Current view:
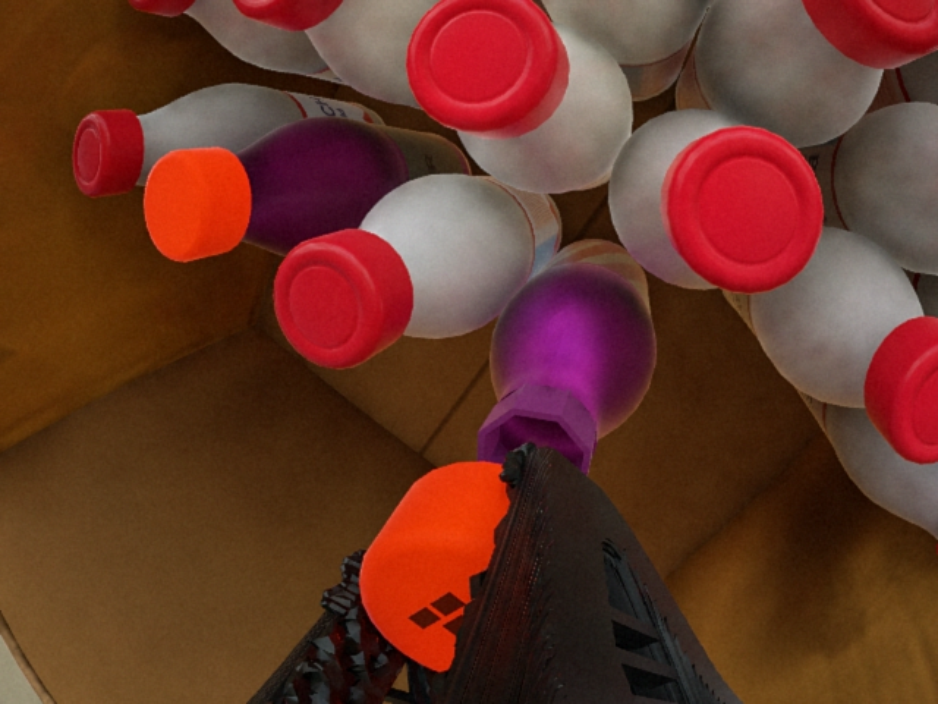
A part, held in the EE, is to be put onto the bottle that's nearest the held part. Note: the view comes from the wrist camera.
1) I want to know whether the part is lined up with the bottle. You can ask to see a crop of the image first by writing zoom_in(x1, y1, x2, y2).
zoom_in(260, 250, 710, 700)
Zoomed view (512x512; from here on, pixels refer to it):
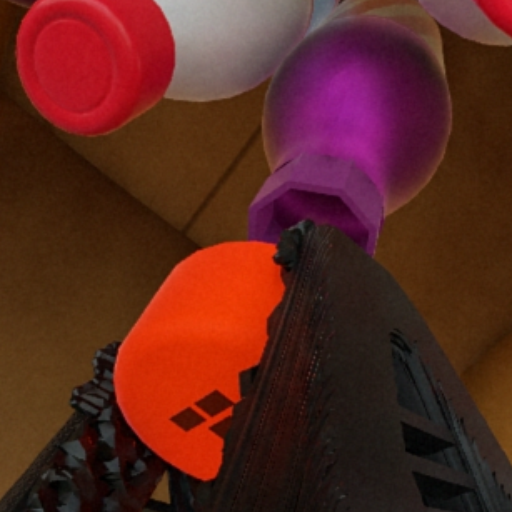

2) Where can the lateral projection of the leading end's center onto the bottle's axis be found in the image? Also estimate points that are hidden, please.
[261, 355]

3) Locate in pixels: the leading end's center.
[263, 339]

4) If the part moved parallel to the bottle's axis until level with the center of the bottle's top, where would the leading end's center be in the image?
[312, 226]

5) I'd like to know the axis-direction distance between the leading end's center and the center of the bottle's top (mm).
29.4

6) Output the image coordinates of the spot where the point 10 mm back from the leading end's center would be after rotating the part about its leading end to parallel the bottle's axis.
[239, 393]

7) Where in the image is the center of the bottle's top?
[309, 241]

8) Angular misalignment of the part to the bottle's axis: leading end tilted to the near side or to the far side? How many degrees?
3.6° to the far side

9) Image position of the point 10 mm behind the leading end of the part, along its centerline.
[242, 391]

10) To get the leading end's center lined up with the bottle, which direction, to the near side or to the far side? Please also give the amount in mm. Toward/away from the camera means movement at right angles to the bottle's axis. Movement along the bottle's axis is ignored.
3.2 mm to the far side

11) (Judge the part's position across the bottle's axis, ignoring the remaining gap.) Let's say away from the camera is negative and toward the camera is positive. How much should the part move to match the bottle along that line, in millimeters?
-3.2 mm

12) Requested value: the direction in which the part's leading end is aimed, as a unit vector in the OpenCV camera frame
[0.28, -0.29, 0.91]

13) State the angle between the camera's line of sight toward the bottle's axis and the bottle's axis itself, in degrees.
35.1

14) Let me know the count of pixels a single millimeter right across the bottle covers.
5.6

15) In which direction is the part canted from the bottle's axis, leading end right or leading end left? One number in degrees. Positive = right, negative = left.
-1.7

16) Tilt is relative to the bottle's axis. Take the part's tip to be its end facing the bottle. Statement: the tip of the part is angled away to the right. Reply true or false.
false

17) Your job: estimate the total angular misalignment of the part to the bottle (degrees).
4.0
